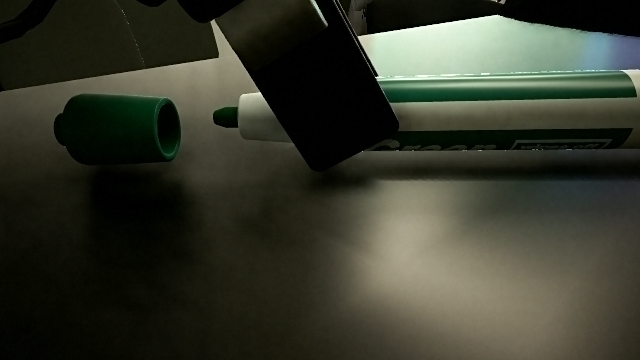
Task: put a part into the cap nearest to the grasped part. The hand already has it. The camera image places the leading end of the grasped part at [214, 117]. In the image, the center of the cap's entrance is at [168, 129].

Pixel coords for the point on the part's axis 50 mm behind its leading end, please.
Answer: [418, 113]
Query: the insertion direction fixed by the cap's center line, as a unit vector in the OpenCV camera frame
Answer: [-1.00, 0.00, 0.07]
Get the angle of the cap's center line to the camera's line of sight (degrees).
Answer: 67 deg
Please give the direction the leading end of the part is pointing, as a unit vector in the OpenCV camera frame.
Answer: [-1.00, 0.01, 0.06]
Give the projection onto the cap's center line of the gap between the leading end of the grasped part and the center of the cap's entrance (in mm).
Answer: 11 mm
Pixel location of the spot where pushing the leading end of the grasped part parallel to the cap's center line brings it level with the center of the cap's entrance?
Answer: [171, 118]
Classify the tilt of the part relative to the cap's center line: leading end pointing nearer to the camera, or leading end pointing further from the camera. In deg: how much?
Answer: nearer, 1 deg
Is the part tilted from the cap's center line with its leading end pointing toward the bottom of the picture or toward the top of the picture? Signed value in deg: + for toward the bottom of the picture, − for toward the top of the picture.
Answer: 0
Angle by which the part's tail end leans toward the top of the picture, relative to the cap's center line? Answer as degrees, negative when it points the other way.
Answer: 0
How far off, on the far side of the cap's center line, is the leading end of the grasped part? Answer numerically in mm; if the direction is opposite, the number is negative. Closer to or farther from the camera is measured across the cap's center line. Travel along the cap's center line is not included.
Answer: 2
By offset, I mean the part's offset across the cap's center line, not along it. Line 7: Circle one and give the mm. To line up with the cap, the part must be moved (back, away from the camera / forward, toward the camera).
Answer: Forward, toward the camera, 2 mm
